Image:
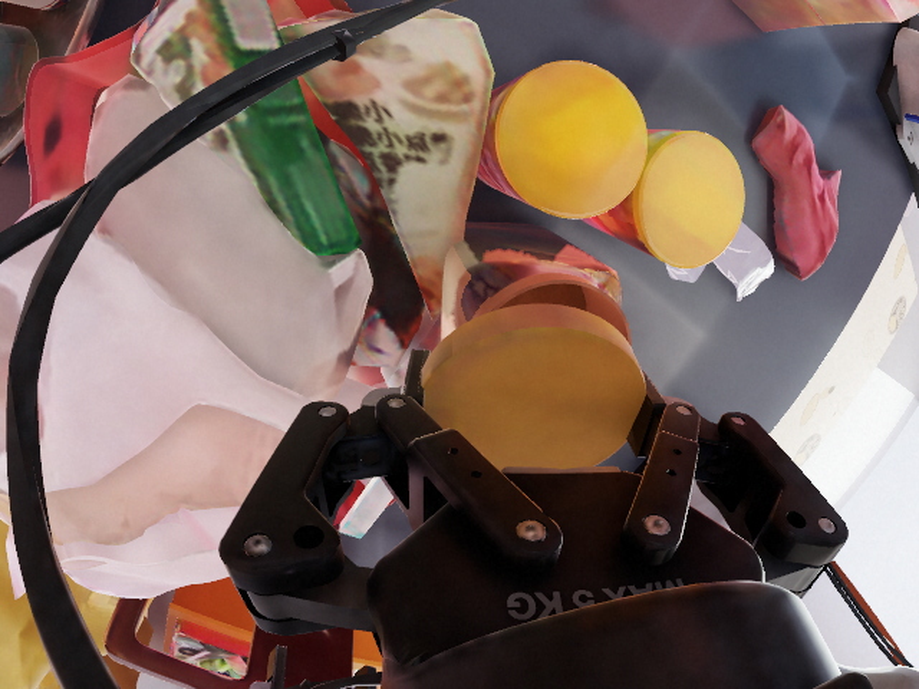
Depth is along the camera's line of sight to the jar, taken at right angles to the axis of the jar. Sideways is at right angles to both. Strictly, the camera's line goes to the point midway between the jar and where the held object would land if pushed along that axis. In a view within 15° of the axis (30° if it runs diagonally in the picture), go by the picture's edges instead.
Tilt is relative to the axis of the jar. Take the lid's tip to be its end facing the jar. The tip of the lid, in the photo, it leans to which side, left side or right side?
right
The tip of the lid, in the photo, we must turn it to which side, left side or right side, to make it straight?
left
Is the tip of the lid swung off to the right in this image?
Yes.
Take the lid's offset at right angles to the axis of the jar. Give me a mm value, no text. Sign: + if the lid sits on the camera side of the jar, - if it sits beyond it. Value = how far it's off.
10.2
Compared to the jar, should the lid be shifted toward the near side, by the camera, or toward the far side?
Toward the far side, 10.2 mm.
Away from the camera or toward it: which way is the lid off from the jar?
toward
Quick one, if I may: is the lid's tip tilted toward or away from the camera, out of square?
Toward
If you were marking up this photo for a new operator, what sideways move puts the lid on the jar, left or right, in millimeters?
Right, 13.5 mm
